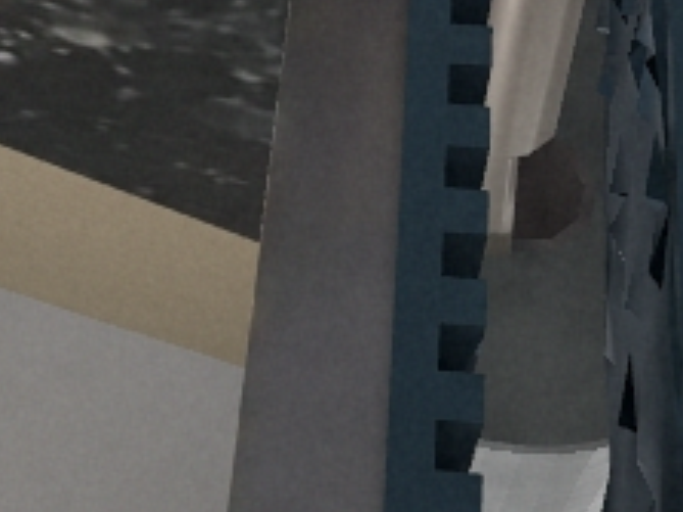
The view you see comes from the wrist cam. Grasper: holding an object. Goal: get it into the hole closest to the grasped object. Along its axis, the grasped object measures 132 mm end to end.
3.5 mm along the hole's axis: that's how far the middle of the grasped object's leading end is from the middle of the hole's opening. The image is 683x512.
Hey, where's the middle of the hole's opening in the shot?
[524, 187]

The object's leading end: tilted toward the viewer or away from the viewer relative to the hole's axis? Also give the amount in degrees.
Toward, 4.1 degrees

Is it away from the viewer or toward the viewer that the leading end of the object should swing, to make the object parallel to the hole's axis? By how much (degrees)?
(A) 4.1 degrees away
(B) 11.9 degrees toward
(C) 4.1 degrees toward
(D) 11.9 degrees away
A

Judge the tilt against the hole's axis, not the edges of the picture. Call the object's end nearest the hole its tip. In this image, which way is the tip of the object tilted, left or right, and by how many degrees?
Right, 2.0 degrees

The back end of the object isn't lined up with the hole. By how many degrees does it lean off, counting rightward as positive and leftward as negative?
-2.0°

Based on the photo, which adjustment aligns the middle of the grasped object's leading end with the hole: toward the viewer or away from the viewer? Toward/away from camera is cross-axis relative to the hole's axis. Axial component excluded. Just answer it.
Away

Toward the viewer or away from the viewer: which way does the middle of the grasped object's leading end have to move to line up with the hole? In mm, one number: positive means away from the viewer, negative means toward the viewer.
8

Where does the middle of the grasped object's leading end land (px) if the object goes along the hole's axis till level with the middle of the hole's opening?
[472, 261]

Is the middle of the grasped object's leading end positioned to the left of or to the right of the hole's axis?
Left

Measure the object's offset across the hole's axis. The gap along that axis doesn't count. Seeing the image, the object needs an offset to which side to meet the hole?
The right

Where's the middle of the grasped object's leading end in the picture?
[476, 245]
